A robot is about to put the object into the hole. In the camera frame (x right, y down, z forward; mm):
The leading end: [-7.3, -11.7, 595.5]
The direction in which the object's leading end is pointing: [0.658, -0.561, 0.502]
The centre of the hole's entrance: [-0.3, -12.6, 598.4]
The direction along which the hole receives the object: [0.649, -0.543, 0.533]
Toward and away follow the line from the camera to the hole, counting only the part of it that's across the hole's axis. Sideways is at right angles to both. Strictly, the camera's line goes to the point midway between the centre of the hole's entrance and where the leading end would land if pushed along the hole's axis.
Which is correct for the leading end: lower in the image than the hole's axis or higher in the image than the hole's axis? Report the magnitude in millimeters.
3.8 mm higher

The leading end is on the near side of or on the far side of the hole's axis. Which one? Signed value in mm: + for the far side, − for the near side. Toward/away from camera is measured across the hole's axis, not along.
0.8

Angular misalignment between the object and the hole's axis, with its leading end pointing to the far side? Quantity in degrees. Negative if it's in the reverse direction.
-2.0
